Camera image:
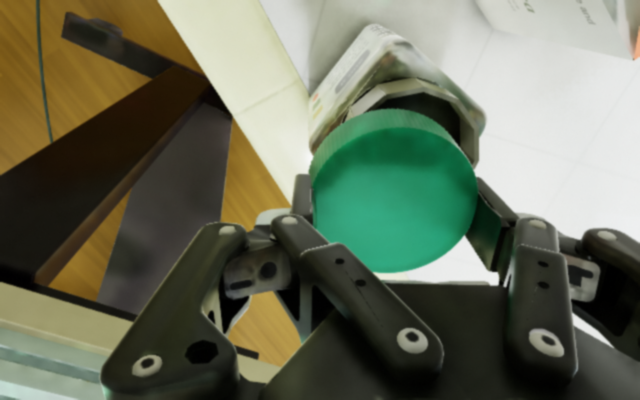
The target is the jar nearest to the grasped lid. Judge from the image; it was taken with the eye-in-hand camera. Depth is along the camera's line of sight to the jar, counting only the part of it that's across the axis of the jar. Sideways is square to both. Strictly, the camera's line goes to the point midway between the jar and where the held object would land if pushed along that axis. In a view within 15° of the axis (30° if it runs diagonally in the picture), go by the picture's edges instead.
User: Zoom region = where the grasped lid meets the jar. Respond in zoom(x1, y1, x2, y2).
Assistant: zoom(220, 0, 560, 340)
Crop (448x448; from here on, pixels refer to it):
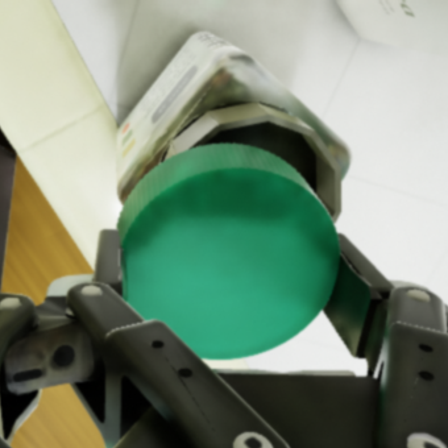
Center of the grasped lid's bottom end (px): [216, 242]
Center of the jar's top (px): [251, 208]
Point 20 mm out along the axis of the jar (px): [267, 234]
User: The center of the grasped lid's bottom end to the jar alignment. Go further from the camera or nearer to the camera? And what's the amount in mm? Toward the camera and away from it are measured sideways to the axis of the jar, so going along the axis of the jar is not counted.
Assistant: Nearer, 3 mm
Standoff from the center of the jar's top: 5 mm
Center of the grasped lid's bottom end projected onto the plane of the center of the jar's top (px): [214, 236]
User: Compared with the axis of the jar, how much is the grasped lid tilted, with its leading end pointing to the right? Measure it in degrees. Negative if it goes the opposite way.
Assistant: 1
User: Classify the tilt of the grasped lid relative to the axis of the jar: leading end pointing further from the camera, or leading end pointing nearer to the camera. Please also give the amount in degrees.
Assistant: Nearer, 1°
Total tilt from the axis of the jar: 1°
